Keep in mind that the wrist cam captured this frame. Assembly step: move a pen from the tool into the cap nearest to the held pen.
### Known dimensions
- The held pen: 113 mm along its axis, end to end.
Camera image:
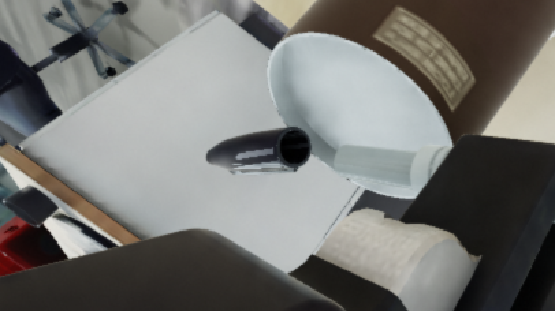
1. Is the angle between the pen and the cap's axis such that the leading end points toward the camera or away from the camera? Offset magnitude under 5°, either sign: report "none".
none
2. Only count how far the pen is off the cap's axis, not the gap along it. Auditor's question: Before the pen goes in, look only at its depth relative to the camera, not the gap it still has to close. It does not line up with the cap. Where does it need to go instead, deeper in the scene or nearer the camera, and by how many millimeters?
Deeper in the scene, 2.3 mm
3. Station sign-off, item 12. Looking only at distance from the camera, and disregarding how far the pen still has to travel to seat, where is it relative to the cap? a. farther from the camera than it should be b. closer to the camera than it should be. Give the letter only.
b
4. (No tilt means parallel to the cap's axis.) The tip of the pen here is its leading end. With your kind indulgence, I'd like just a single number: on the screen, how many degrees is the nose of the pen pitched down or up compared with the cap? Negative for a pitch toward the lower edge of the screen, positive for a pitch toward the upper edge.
+8°
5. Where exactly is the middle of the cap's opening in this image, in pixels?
[294, 147]
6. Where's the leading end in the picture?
[347, 160]
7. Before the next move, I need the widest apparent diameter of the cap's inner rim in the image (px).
34 px
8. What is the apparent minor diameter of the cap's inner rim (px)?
28 px
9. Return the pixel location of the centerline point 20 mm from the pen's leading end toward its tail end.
[405, 169]
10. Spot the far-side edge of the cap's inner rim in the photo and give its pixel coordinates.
[308, 146]
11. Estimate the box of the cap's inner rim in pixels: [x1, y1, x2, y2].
[280, 130, 308, 164]
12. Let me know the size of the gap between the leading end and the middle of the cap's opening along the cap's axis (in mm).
25.5 mm
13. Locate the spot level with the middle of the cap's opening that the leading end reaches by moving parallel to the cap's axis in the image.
[289, 165]
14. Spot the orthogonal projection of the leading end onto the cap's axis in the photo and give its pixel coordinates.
[351, 140]
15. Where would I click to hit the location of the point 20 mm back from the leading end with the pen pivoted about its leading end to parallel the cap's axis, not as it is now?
[404, 156]
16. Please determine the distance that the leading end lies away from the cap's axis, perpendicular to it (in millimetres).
5.7 mm
